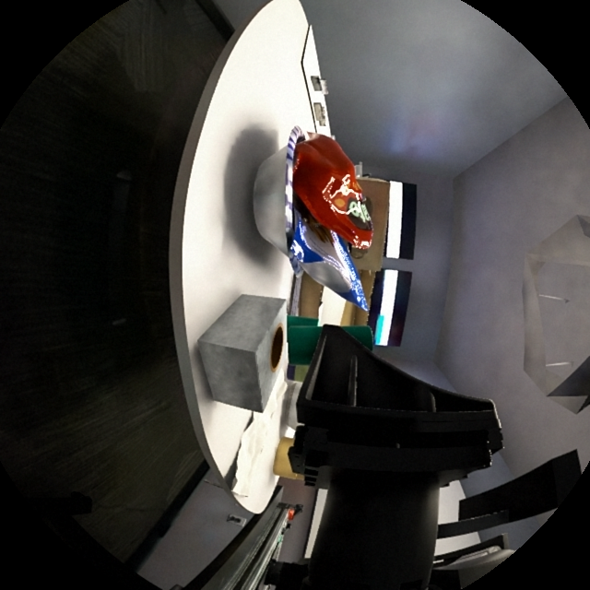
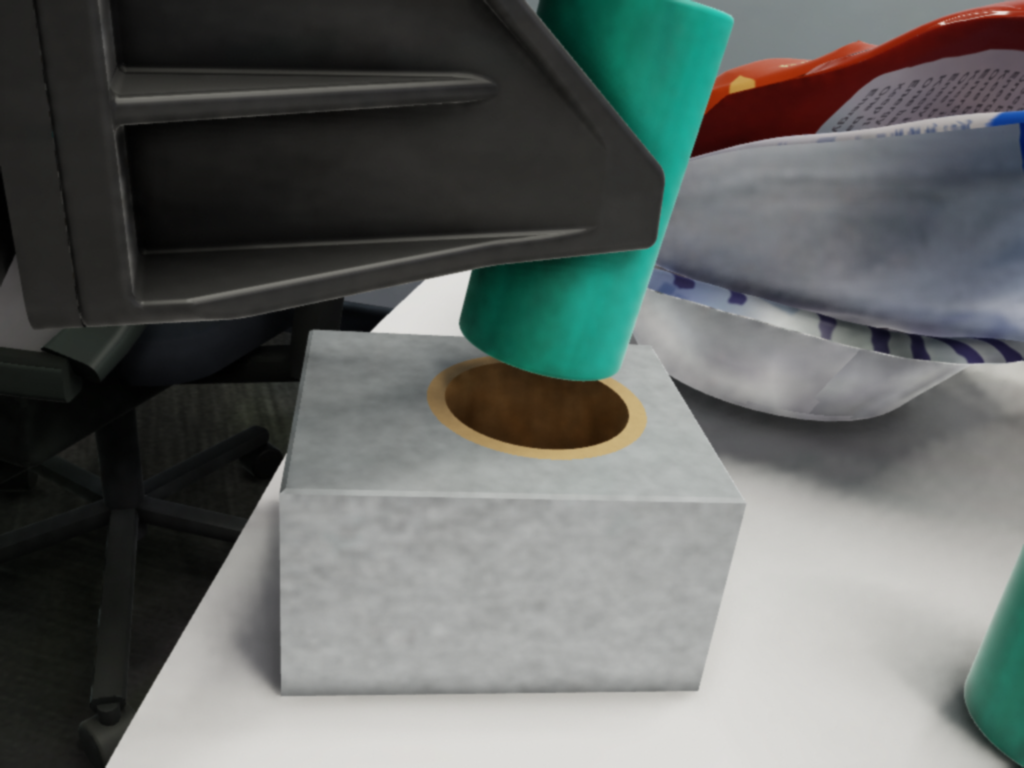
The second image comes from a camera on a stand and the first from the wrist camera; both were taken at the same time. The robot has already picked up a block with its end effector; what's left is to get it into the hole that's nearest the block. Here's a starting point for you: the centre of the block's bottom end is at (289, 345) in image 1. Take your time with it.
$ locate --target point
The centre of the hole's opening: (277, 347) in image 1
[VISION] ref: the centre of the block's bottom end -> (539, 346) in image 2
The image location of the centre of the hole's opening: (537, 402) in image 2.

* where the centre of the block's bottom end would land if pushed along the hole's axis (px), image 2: (533, 392)
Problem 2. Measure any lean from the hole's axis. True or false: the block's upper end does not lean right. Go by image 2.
false
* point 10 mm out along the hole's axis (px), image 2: (543, 351)
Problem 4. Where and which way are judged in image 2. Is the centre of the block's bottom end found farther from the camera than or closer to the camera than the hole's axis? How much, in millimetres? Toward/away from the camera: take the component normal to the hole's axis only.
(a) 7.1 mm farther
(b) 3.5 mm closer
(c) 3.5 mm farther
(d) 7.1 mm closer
c
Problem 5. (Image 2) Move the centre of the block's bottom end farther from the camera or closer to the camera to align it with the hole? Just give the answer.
closer
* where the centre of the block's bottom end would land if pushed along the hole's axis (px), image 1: (277, 343)
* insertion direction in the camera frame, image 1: [-0.98, -0.10, 0.19]
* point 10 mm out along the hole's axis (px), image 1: (290, 349)
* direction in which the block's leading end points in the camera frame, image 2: [-0.25, 0.89, 0.37]
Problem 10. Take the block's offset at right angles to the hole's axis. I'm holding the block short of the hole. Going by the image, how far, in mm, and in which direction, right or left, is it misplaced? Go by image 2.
0.9 mm, left
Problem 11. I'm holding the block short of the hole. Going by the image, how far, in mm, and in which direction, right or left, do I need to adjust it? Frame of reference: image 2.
0.9 mm, right
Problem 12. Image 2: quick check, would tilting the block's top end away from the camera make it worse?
yes
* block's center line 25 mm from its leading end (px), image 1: (323, 345)
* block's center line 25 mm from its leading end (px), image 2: (578, 210)
